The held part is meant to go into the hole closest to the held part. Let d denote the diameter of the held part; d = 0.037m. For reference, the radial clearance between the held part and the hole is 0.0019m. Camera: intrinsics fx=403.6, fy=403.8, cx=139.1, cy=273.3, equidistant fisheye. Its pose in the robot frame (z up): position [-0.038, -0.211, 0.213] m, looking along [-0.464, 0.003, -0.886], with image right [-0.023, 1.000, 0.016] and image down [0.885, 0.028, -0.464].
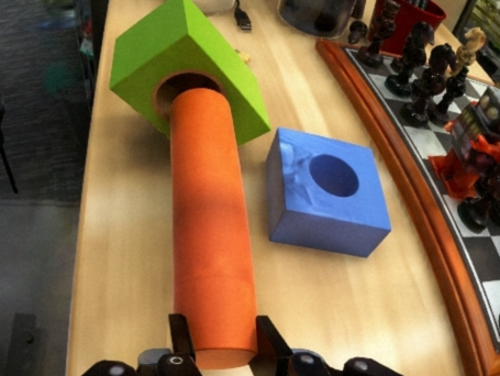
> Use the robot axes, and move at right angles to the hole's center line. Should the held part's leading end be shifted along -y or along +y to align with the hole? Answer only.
-y
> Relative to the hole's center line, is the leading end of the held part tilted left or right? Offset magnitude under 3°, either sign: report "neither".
neither
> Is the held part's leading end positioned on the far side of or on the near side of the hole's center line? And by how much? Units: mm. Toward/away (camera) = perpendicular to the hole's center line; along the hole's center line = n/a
5.1 mm to the far side
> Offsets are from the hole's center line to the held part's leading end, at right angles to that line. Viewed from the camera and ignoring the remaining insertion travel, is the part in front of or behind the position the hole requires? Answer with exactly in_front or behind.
behind
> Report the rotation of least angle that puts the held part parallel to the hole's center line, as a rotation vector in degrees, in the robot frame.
[0, -1, 0]
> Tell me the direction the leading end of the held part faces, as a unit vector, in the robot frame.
[-1.00, 0.01, 0.02]
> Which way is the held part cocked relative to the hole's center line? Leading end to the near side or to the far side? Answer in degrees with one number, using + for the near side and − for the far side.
1
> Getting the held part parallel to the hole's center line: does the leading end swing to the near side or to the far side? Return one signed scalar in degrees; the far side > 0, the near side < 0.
1
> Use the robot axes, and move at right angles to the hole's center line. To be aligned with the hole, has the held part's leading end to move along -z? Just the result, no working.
no
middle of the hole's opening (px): [189, 99]
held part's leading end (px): [200, 111]
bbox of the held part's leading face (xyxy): [169, 87, 230, 132]
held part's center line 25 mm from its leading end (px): [202, 139]
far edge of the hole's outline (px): [192, 124]
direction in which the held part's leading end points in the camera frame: [0.03, -0.90, 0.44]
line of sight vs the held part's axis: 41°
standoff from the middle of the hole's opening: 5.8 mm
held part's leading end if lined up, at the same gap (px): [189, 105]
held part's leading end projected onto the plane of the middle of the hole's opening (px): [199, 105]
